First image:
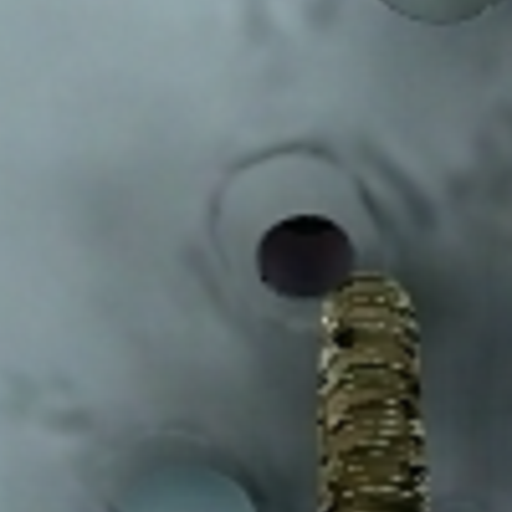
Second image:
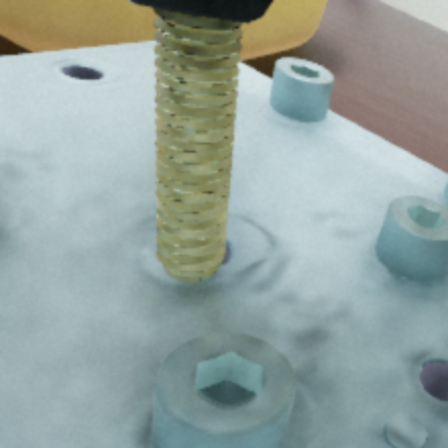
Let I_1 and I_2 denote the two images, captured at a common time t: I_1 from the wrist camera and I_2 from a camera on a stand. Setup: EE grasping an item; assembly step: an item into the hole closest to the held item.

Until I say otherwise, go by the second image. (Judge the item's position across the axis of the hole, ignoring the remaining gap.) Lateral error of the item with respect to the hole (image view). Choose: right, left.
Left

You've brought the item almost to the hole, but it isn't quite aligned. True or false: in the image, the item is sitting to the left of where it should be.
True

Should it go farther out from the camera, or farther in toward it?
Farther out from the camera, 6 mm.

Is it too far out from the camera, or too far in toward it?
Too far in toward the camera, 6 mm.

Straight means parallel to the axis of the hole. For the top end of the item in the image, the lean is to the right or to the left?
left

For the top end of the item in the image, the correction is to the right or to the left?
right
